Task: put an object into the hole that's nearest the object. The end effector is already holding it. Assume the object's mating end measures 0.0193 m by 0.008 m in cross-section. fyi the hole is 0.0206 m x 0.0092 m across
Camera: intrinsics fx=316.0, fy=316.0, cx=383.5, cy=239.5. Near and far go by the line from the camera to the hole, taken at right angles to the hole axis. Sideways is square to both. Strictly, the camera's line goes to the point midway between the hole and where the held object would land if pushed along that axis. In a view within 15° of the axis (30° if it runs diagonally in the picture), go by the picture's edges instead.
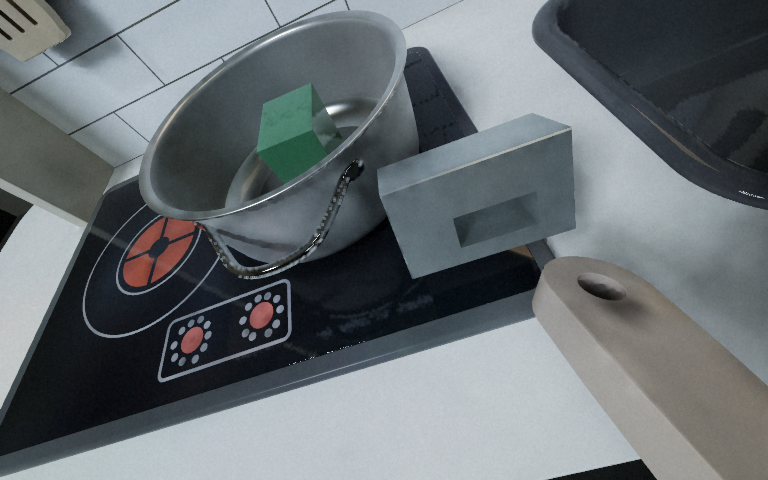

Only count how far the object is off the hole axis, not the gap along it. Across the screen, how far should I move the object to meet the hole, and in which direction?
4 mm to the left
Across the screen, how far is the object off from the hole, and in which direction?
4 mm to the right
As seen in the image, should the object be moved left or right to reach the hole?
Left
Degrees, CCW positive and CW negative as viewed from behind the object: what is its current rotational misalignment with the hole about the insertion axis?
-21°
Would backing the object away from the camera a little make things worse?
Yes
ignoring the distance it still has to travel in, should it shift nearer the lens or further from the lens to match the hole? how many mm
nearer the lens, 8 mm
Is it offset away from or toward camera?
Away
